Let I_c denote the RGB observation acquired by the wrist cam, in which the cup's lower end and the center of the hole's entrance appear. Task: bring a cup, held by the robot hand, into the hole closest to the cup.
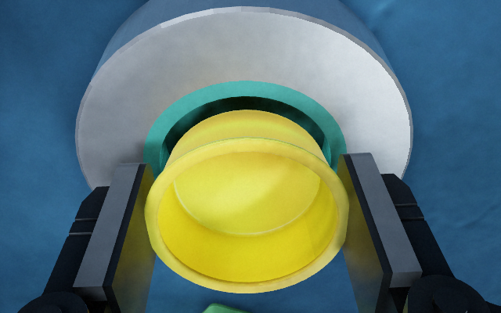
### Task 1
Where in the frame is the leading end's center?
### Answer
[246, 177]
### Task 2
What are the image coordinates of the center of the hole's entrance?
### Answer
[245, 167]
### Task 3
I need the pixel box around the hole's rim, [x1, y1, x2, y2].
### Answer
[159, 96, 330, 222]
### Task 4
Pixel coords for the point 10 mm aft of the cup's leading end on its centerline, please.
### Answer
[247, 202]
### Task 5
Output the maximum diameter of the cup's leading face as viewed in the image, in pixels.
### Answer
158
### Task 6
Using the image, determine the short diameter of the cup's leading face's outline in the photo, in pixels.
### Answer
127
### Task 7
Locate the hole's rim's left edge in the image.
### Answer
[160, 169]
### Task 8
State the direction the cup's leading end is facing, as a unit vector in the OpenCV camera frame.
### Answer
[-0.02, -0.56, 0.83]
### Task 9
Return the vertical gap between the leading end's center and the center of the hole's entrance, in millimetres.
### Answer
4.1
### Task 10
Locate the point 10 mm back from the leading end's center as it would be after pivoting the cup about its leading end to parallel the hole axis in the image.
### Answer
[247, 206]
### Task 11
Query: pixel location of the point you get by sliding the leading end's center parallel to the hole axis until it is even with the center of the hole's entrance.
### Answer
[246, 167]
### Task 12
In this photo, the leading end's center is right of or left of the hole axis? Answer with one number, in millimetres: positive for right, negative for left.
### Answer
0.3
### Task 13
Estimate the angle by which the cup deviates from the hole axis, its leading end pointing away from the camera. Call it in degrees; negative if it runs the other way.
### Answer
7
